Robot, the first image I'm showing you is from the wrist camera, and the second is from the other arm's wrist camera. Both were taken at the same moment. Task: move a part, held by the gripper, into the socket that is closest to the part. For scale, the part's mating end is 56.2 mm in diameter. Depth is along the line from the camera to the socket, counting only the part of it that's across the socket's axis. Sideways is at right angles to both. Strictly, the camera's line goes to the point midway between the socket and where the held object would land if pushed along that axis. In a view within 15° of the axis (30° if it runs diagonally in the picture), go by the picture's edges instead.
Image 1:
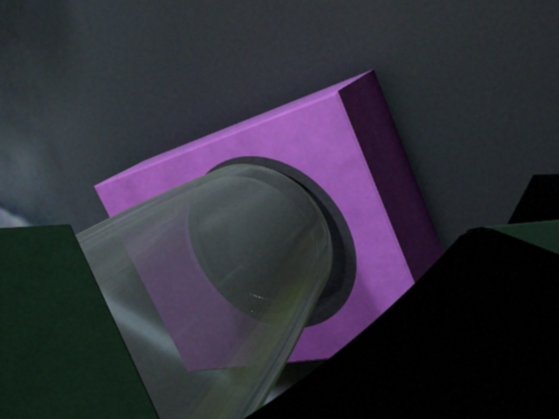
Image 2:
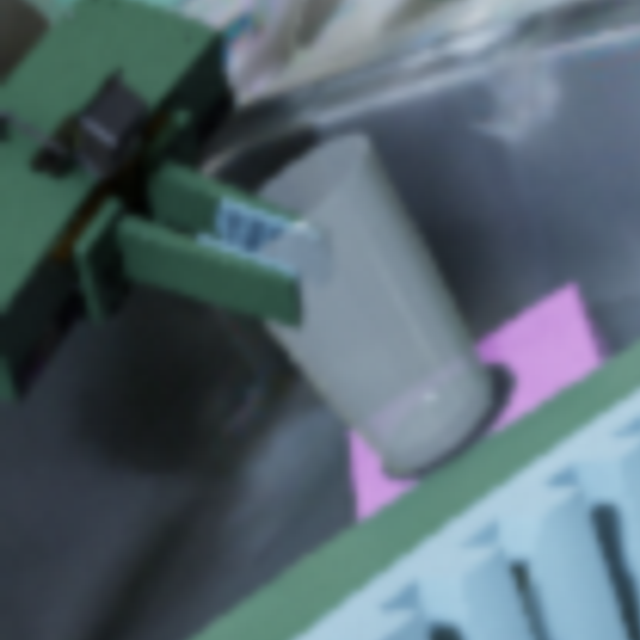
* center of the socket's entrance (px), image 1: (266, 246)
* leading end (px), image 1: (261, 236)
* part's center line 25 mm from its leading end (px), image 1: (224, 271)
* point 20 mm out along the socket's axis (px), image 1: (237, 273)
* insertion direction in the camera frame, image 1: [0.46, -0.39, 0.80]
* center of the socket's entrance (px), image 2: (448, 421)
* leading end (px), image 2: (440, 424)
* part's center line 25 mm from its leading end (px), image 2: (407, 375)
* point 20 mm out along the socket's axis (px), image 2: (423, 382)
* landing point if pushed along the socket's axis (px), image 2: (444, 430)
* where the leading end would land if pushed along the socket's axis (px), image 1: (266, 231)
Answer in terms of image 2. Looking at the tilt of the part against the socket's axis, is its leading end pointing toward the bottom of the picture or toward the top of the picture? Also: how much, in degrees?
up, 2°
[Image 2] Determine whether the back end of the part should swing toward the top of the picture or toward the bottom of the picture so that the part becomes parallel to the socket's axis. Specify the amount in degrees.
up, 2°
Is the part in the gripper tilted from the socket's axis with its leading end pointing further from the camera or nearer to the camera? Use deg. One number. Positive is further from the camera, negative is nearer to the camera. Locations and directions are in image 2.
-1
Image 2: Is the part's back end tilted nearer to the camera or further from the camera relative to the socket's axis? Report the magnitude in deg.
further, 1°
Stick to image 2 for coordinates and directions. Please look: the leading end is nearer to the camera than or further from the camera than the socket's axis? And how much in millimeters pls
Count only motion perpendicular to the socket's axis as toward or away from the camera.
nearer, 4.7 mm
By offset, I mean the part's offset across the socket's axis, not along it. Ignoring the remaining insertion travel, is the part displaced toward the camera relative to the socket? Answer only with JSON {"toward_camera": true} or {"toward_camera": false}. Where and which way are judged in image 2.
{"toward_camera": true}
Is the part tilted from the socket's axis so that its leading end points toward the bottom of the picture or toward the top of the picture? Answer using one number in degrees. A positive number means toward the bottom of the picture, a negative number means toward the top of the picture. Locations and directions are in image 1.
-1
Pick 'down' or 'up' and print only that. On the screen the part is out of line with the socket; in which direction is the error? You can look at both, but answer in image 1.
up
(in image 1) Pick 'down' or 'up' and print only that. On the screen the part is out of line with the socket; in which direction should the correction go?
down
